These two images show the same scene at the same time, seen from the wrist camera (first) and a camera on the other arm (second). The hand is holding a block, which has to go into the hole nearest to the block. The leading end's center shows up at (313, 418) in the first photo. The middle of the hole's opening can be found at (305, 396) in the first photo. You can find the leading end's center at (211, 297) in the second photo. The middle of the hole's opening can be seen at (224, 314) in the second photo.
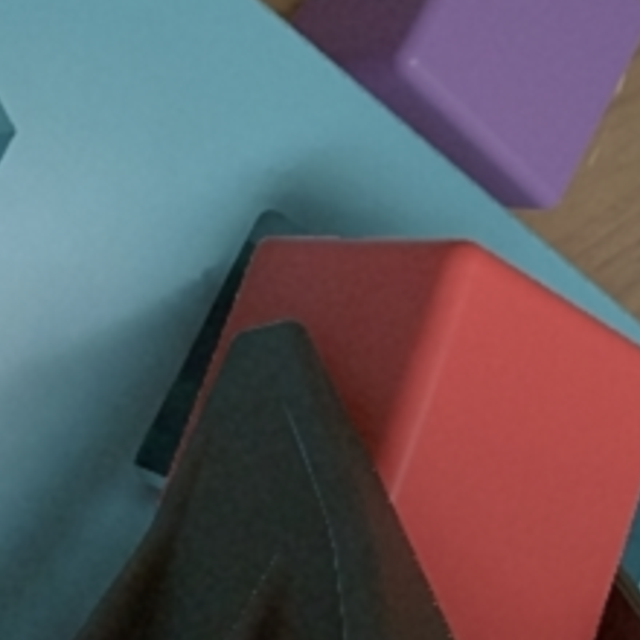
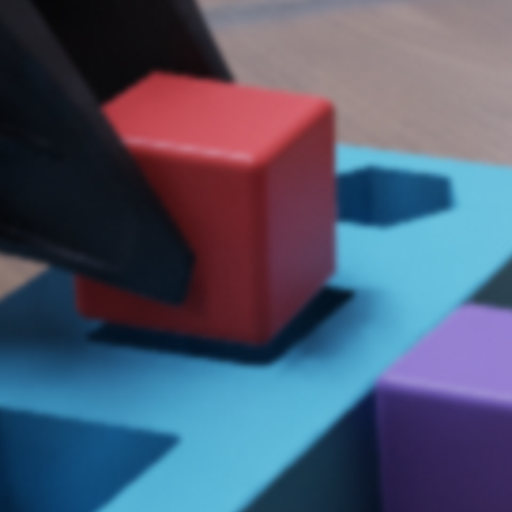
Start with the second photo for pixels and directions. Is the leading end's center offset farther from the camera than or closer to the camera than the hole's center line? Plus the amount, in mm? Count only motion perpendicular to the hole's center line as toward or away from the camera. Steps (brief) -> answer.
The second photo: leading end at (211, 297), hole at (224, 314)
The first photo: leading end at (313, 418), hole at (305, 396)
Let g be the gap along the axis, d the offset away from the second photo's camera, and s the offset to the right in the second photo
s ≈ -2.3 mm
In the second photo it looks 3.8 mm out along the axis: 0.92 g + 0.4 d = 3.8
In the first photo it looks 2.3 mm out along the axis: 0.59 g - 0.74 d - 0.31 s = 2.3
Solving: g = 3.8 mm, d = 0.9 mm
=> 0.9 mm farther

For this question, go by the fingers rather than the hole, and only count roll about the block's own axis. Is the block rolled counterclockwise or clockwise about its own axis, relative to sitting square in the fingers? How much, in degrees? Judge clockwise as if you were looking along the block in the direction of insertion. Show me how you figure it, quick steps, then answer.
Across its leading end, its midline runs from (119, 283) to (303, 312)
Square in the fingers, that would run from (120, 281) to (302, 313)
So it's rolled about 2° counterclockwise
=> 2° counterclockwise

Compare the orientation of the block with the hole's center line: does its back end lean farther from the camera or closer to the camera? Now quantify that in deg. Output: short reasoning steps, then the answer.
If it were straight, the block would be seen about 67° from end-on
It's seen about 66° from end-on
Its back end leans 67 - 66 = 1° closer to the camera, so its leading end points farther from the camera
=> 1° closer

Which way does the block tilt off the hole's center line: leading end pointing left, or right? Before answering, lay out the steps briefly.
Leading end at (211, 297)
30 mm back along its center line: (205, 164)
If it were straight, that would be at (197, 164)
The difference has a component of 7.8 px right
At about 5.08 px/mm, that's 7.8 / 5.08 = 1.5 mm
Its back end leans asin(1.5 / 30) = 3° that way, so its leading end points left
=> Left

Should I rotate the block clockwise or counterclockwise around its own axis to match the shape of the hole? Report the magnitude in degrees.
5° clockwise

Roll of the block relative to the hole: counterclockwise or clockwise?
Counterclockwise
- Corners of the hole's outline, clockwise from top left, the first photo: (265, 201), (452, 333), (340, 569), (127, 473)
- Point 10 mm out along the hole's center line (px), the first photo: (344, 410)
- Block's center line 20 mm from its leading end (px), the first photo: (404, 444)
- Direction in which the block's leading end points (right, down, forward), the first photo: [-0.53, -0.10, 0.84]
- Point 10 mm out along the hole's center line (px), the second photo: (220, 271)
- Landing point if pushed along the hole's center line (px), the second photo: (212, 313)
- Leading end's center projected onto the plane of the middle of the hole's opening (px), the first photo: (299, 412)
